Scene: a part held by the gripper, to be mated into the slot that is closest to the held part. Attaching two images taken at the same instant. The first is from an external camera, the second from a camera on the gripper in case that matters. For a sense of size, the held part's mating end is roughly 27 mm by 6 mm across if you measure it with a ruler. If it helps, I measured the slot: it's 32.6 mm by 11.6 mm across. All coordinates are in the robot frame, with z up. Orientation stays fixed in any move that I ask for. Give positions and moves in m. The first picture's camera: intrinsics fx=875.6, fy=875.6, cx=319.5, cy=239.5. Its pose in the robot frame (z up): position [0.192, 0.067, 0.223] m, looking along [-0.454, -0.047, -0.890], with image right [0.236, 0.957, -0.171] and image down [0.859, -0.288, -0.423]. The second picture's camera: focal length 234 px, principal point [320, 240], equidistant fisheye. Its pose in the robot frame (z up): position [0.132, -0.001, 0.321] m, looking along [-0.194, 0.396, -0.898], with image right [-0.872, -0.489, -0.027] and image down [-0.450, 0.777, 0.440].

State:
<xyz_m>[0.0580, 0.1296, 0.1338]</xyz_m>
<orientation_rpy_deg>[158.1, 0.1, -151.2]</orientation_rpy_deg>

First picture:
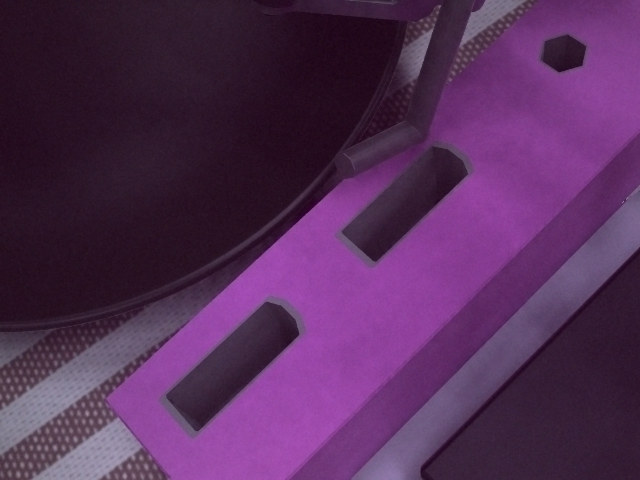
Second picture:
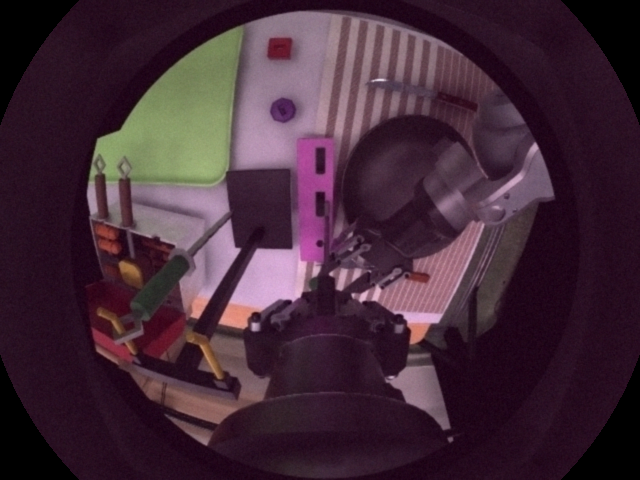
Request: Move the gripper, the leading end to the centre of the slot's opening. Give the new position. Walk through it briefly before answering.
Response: Now at [0.0580, 0.1296, 0.1338]
Move by [0.0084, 0.0027, -0.0090]
x: 0.0580 + 0.0084 = 0.0664
y: 0.1296 + 0.0027 = 0.1323
z: 0.1338 - 0.0090 = 0.1248
Answer: [0.0664, 0.1323, 0.1248]
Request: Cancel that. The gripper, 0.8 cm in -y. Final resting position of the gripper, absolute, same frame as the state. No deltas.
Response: [0.0580, 0.1216, 0.1338]
